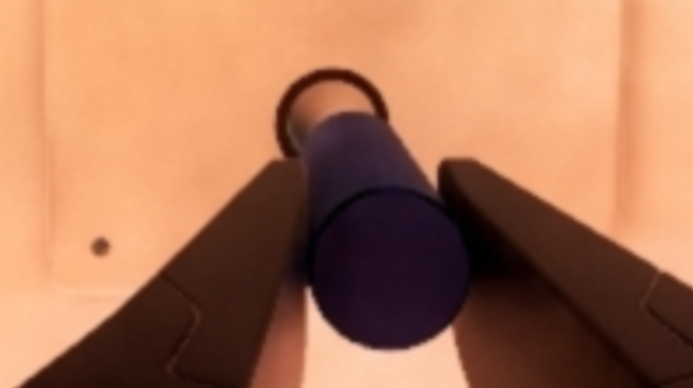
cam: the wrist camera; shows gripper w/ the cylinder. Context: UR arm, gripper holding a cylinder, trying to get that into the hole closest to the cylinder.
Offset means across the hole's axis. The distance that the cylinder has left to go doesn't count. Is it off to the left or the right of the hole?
right
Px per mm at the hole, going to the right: 5.2
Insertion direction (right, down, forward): [-0.01, -0.07, 1.00]
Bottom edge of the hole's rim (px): [332, 168]
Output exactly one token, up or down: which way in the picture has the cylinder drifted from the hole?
up
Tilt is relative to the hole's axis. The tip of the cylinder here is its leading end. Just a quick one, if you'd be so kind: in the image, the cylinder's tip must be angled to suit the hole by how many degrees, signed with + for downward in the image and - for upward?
-4°
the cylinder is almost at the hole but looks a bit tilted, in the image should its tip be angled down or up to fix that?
its tip should be angled up.
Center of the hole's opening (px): [332, 124]
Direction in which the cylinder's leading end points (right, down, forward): [-0.02, 0.00, 1.00]
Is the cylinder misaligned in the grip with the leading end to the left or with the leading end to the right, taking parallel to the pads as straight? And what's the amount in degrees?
0°
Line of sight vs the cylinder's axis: 13°
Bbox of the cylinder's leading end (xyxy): [299, 110, 406, 217]
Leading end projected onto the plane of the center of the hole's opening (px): [340, 110]
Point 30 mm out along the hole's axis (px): [340, 171]
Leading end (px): [352, 163]
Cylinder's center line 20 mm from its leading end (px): [364, 196]
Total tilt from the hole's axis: 4°
